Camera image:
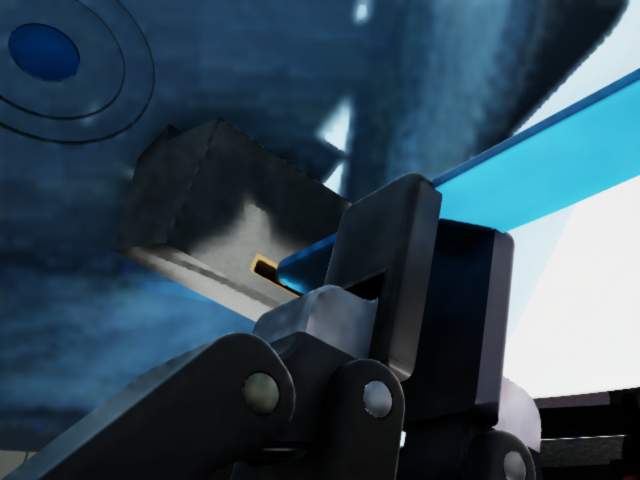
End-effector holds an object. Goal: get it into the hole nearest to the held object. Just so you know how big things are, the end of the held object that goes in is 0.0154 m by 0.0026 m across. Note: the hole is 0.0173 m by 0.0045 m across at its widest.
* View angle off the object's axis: 37°
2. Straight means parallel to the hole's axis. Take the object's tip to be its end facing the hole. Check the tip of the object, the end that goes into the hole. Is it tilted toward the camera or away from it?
Toward the camera
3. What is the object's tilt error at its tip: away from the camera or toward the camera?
The tip is off by 3° toward the camera.
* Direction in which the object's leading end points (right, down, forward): [-0.57, 0.31, 0.76]
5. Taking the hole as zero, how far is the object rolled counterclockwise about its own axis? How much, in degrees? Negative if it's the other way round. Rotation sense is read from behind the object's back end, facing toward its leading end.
-1
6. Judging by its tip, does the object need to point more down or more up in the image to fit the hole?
up
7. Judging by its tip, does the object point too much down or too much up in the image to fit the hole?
down
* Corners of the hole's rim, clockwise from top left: [259, 255], [312, 284], [306, 300], [253, 271]
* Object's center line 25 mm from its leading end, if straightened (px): [357, 282]
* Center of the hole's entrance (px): [283, 278]
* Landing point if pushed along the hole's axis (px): [266, 285]
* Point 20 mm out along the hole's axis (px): [328, 275]
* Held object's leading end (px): [293, 284]
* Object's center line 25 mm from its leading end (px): [358, 253]
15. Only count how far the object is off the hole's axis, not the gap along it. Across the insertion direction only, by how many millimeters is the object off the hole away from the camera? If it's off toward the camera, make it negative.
-5.2 mm
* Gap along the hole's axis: 12.9 mm
